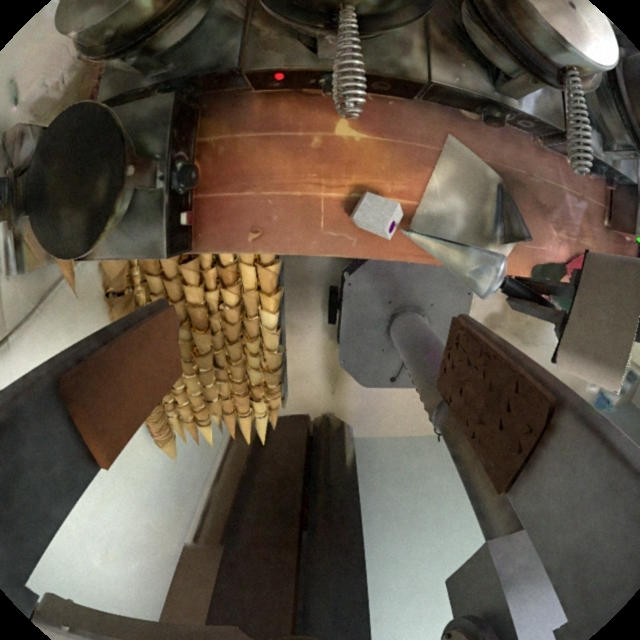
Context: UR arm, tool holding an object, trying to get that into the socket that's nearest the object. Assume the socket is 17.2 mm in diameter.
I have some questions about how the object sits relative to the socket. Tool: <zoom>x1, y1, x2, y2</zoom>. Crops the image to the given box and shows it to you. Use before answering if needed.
<zoom>370, 170, 470, 270</zoom>
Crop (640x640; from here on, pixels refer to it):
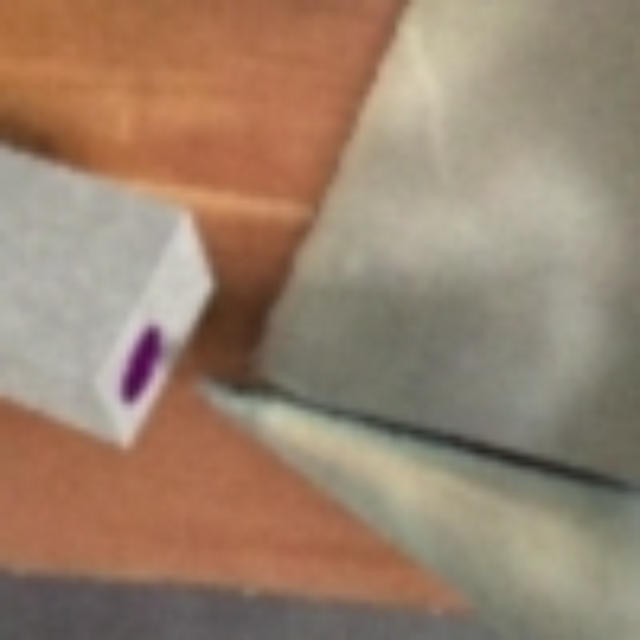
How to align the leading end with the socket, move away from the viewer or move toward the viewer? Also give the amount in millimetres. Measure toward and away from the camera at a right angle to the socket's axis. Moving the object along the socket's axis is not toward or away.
Hard to tell from this view: somewhere between 4.0 mm toward and 14.0 mm away. I'd look again from closer, or from another side.
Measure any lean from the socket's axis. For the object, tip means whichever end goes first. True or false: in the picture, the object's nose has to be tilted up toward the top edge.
False
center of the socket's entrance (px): (141, 365)
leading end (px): (193, 381)
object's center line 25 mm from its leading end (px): (298, 429)
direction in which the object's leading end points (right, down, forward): [-0.82, -0.48, 0.32]
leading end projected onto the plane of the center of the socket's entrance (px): (139, 359)
